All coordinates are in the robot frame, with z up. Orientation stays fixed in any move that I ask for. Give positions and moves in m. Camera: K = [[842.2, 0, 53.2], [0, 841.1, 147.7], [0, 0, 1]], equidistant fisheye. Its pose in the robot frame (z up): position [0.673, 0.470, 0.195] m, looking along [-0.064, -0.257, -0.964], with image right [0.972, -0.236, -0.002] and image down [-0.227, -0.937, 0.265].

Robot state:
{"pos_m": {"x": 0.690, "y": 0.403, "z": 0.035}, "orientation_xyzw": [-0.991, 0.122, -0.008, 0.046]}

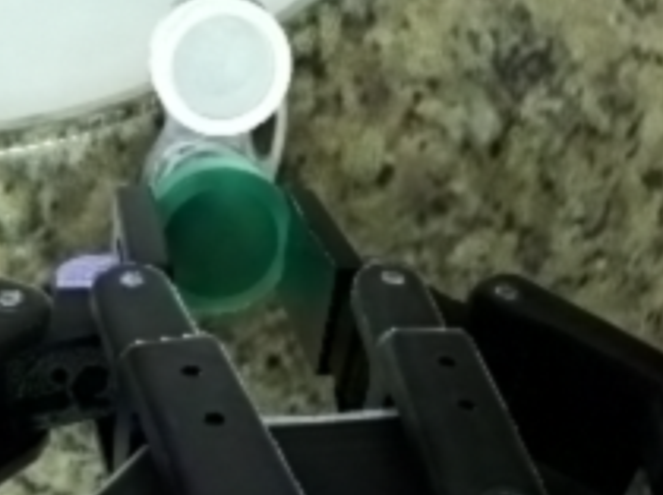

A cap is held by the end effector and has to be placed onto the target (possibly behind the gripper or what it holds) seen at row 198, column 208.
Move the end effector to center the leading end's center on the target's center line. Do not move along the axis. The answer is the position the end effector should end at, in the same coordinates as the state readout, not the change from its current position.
{"x": 0.693, "y": 0.402, "z": 0.035}
